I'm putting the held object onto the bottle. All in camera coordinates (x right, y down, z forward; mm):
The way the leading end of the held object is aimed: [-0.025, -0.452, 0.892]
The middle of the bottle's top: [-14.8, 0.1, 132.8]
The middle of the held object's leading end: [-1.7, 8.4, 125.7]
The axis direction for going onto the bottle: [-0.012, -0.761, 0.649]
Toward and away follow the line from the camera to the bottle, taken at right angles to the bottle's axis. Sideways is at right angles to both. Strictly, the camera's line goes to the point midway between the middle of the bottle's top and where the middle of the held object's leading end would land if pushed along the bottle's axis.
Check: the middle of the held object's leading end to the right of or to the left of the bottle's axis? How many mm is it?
right, 12.9 mm

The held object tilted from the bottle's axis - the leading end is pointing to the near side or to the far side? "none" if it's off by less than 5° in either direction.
far side

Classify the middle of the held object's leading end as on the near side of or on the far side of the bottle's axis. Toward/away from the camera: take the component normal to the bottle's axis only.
near side

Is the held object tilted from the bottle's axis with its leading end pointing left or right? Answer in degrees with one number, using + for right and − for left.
1
